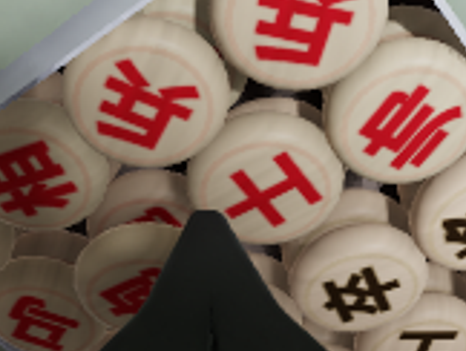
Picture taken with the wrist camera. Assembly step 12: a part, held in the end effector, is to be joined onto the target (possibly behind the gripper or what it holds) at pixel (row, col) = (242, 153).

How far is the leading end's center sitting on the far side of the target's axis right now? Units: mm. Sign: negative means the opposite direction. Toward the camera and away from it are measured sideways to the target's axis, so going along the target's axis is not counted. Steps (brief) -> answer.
Leading end at (152, 265), target at (153, 242)
Gap along the axis ≈ 10.2 mm
Pushed straight on, it lands at (157, 227)
Its miss has a component of 14.9 px closer to the camera
Scale that way ≈ 3.77 px/mm
Offset = 14.9 / 3.77 = 4.0 mm
Answer: -4.0
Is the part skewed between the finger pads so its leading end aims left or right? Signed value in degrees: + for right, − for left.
1
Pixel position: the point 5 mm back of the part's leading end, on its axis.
(151, 287)
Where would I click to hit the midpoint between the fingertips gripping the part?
(206, 240)
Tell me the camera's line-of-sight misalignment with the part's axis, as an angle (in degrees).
50
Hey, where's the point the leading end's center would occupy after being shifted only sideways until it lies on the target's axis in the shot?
(148, 280)
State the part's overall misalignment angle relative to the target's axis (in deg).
4
